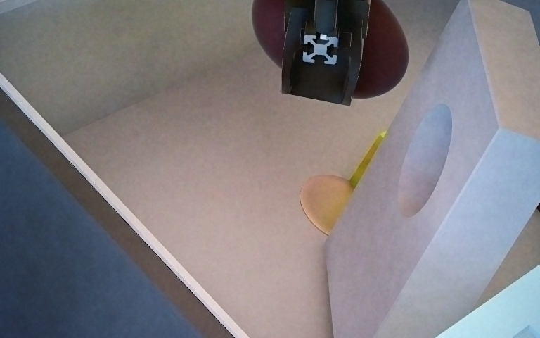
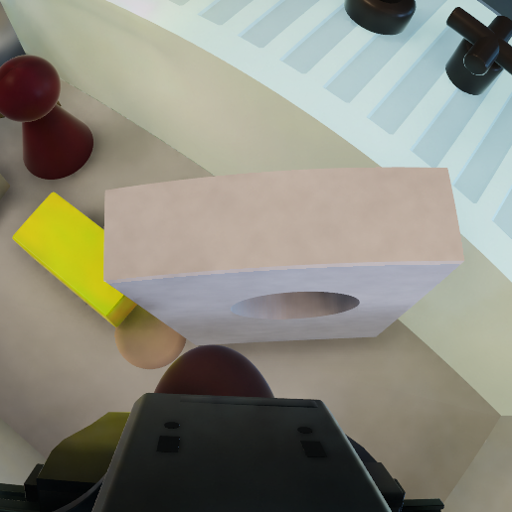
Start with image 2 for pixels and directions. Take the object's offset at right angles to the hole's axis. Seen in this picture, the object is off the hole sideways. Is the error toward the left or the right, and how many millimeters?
Toward the left, 25.5 mm
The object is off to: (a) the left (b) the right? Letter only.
a
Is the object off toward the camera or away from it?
toward
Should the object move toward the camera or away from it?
away
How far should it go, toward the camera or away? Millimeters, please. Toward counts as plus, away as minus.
-11.9 mm
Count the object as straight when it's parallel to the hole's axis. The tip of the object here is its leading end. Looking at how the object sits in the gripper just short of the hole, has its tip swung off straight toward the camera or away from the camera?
Its tip has swung 15° away from the camera.
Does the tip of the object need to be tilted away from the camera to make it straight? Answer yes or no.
no
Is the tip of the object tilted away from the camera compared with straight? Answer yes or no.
yes
